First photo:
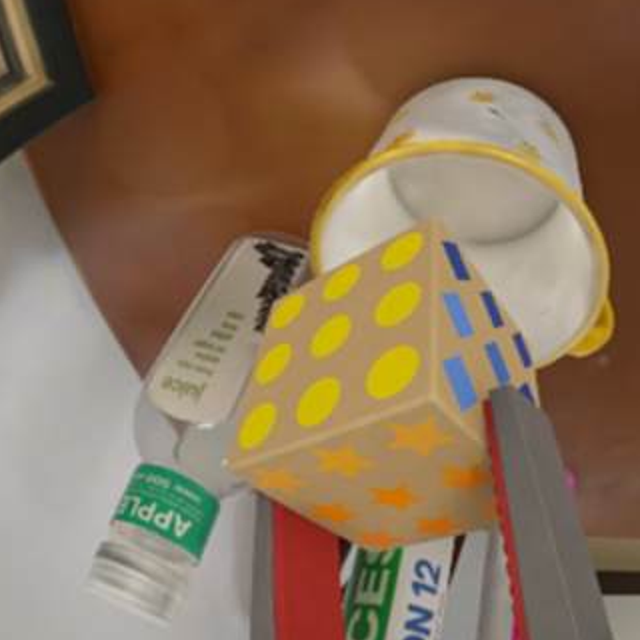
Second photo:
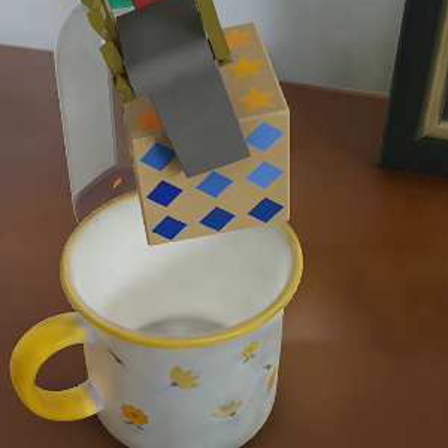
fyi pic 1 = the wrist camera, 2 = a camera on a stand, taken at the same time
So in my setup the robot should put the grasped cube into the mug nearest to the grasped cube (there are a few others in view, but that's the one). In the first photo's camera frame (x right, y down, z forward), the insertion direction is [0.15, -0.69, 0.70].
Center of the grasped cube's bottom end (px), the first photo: [405, 323]

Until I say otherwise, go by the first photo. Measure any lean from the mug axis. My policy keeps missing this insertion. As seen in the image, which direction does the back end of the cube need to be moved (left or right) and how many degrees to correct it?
Left, 8 degrees

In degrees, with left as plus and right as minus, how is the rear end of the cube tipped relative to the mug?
-8°
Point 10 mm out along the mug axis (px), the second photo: [178, 236]
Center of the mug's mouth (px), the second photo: [179, 254]
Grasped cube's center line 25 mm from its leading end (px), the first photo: [400, 391]
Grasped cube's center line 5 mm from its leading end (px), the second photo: [205, 178]
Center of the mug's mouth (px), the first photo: [454, 281]
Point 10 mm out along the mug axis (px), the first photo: [451, 301]
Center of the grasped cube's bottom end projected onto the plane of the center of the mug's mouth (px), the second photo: [206, 242]

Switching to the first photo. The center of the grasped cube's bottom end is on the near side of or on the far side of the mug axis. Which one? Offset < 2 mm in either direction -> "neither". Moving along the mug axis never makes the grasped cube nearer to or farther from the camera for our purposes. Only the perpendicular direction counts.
Near side
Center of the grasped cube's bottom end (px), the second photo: [205, 187]
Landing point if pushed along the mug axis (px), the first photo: [422, 260]
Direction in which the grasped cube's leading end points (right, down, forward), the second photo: [0.19, 0.65, 0.74]

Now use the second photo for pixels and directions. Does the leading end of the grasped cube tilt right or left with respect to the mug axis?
Right

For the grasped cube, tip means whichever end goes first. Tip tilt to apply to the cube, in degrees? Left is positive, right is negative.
+4°

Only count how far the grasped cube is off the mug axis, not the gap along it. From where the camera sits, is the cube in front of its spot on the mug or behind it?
behind

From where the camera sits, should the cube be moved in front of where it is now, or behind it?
in front
